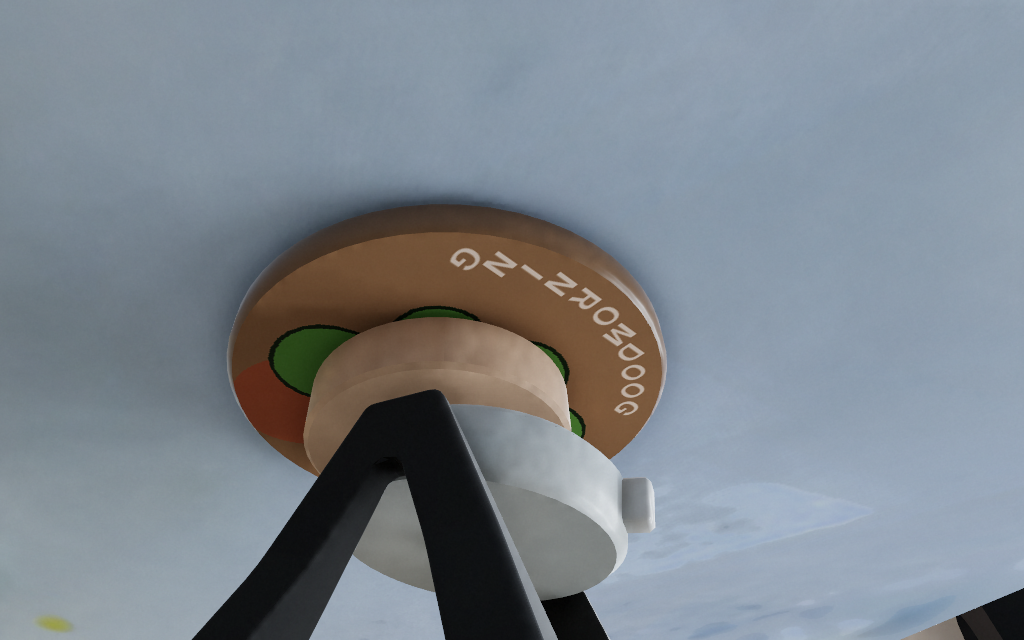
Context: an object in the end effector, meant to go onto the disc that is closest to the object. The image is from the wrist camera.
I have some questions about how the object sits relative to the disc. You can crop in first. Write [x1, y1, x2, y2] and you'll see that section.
[180, 10, 810, 640]
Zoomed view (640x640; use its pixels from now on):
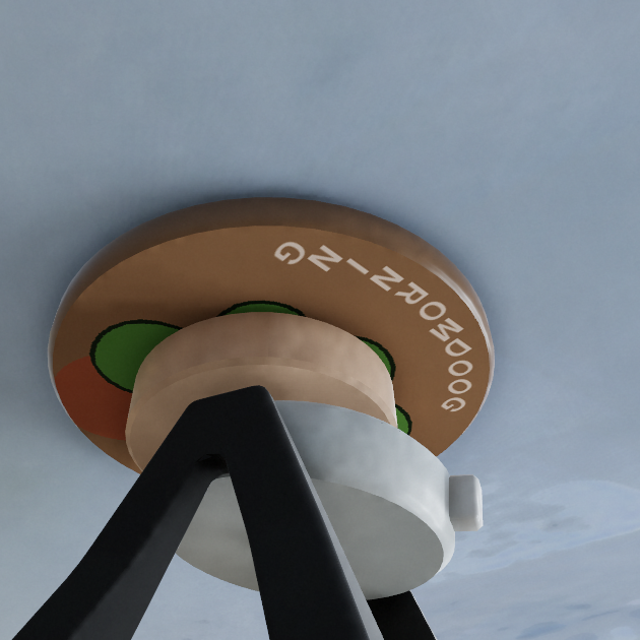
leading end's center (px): [309, 474]
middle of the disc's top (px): [263, 449]
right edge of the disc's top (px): [399, 449]
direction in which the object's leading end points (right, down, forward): [0.10, -0.74, 0.66]
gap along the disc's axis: 0.009 m
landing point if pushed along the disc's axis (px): [309, 438]
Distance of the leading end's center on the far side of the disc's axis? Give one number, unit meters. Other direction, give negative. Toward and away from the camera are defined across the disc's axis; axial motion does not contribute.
-0.004
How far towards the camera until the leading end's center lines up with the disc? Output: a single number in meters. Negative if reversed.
-0.004
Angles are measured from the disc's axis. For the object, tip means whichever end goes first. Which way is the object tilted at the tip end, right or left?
Right
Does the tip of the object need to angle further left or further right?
Further left
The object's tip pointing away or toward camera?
toward
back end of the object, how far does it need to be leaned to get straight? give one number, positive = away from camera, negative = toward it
-3.4°
